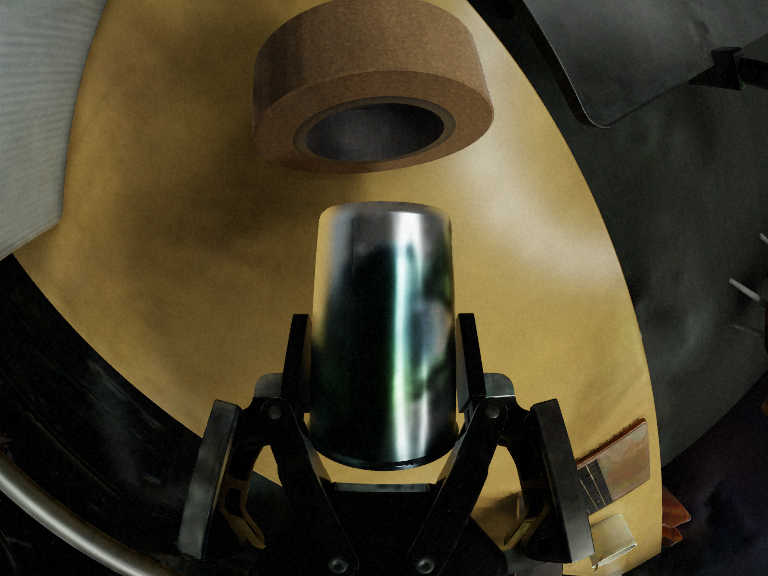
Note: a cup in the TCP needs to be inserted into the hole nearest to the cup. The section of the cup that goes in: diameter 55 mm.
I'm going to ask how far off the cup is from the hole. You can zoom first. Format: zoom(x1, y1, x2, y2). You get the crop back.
zoom(130, 10, 590, 470)
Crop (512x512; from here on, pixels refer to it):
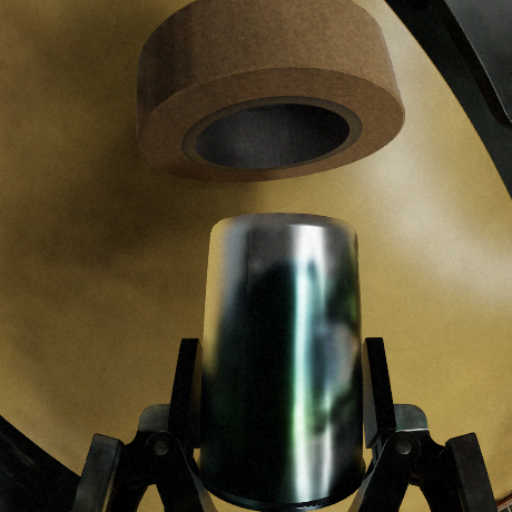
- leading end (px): (284, 222)
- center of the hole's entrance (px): (272, 141)
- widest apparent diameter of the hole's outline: 156 px
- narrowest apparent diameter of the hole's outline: 62 px
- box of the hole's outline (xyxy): [195, 103, 349, 168]
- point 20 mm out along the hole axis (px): (278, 191)
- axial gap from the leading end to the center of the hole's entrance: 31.8 mm
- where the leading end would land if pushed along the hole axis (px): (274, 141)
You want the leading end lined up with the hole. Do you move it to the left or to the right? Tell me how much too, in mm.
left, 0.6 mm
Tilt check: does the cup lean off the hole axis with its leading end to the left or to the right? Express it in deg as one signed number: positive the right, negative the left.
+7
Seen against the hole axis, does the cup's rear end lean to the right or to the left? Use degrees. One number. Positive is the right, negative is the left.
-7
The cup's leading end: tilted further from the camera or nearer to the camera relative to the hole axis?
nearer
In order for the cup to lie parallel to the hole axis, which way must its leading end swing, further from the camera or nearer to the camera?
further
